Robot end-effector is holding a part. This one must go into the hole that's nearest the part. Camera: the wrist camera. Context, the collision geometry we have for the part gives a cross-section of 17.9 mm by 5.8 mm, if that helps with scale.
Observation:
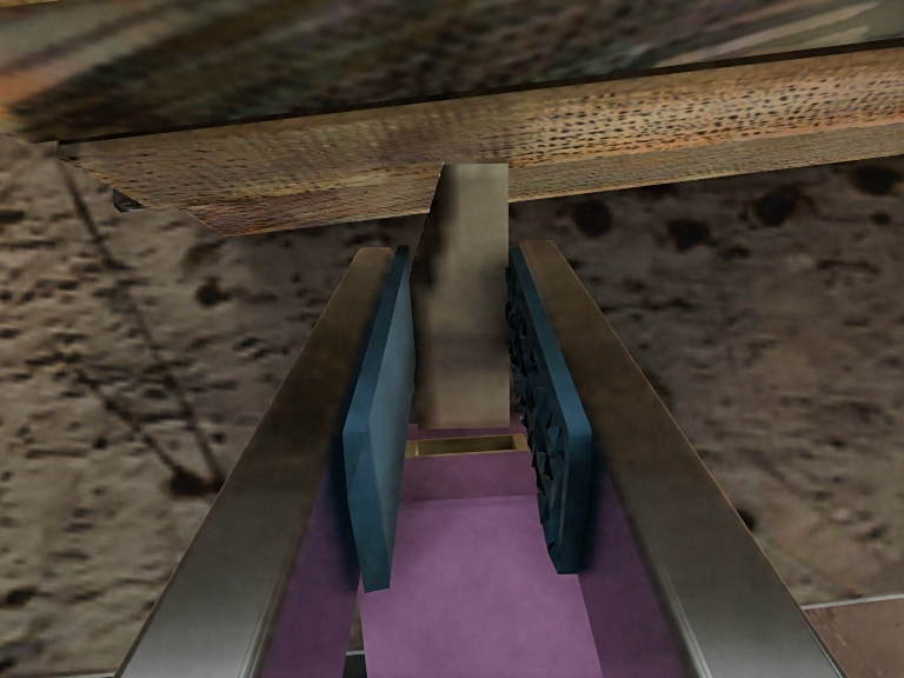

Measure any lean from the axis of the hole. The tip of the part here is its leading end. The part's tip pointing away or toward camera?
away

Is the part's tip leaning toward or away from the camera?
It's leaning away from the camera.
